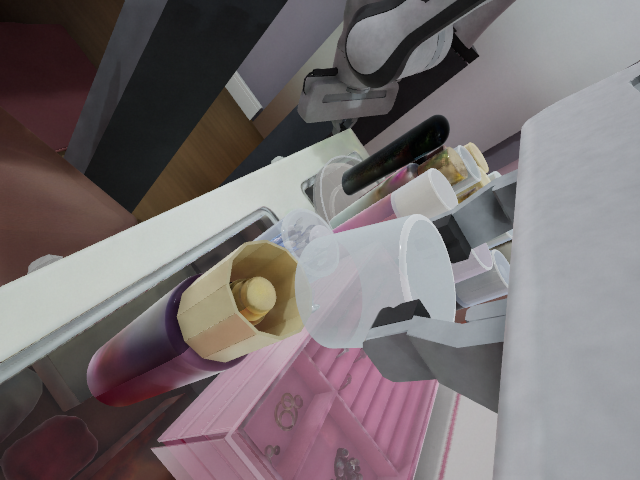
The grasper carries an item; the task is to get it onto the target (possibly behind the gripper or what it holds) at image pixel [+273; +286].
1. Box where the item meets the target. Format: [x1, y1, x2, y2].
[170, 120, 480, 430]
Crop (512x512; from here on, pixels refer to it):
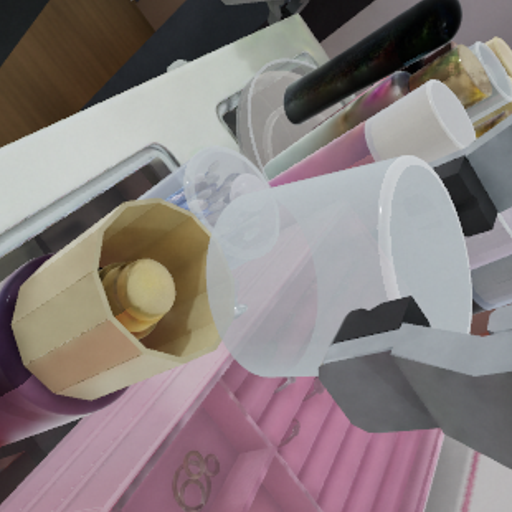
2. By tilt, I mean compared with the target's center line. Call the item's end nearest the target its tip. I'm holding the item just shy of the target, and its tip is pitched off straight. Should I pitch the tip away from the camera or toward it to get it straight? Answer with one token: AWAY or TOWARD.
AWAY
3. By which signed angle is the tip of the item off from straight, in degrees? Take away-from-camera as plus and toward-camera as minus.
-2°
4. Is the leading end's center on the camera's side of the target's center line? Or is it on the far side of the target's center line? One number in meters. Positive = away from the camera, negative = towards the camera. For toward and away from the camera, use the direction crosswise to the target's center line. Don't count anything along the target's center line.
0.0225
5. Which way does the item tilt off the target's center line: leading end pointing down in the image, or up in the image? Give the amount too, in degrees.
up, 14°
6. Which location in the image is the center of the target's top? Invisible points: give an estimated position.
(170, 275)
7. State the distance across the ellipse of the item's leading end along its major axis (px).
185 px
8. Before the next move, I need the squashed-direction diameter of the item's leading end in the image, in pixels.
108 px
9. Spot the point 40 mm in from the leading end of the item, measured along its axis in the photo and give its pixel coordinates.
(408, 264)
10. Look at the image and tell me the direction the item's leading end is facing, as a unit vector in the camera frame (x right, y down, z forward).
[-0.78, 0.19, 0.60]
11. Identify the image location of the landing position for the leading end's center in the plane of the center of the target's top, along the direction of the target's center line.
(247, 291)
